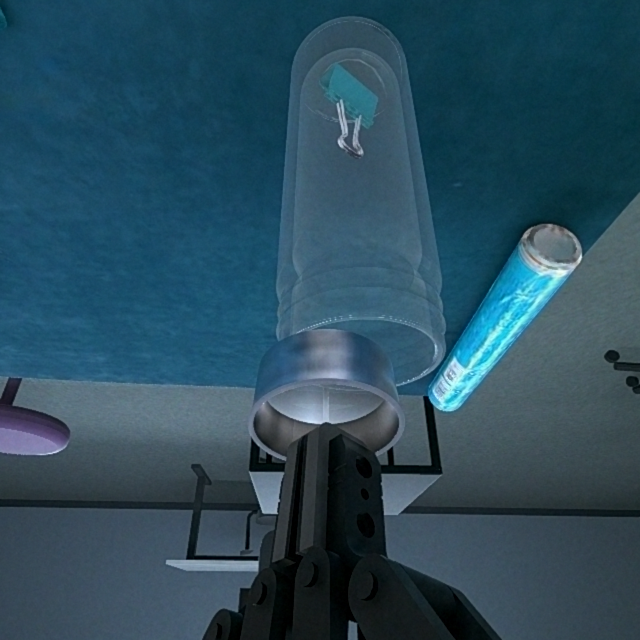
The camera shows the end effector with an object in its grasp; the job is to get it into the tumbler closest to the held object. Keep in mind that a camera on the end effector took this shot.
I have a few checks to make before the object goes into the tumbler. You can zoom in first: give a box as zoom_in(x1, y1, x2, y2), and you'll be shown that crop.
zoom_in(100, 210, 440, 550)
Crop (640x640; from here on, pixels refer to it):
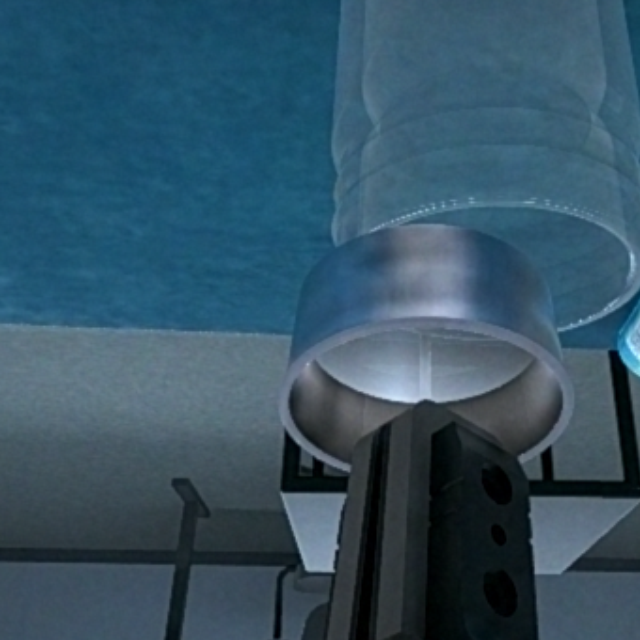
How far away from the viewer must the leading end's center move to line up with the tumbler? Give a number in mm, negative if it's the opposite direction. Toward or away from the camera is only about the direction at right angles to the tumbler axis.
4
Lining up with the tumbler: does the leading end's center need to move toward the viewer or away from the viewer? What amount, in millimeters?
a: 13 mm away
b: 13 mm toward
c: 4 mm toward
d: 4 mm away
d
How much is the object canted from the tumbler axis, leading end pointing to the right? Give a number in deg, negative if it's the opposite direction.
-1
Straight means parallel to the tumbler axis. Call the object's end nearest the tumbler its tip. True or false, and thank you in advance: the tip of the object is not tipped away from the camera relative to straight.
False
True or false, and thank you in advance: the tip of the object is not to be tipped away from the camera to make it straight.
True
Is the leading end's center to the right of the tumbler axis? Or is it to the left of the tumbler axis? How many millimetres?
Left, 13 mm
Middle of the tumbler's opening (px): (491, 280)
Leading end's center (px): (424, 311)
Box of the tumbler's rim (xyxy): [353, 208, 631, 336]
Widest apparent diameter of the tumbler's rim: 279 px
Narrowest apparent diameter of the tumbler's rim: 127 px
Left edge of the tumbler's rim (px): (353, 283)
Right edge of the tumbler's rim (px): (631, 278)
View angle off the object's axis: 52°
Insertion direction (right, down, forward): [0.01, -0.85, 0.53]
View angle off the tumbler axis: 63°
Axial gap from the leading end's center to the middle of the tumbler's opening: 8 mm
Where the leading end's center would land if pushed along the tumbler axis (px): (424, 272)
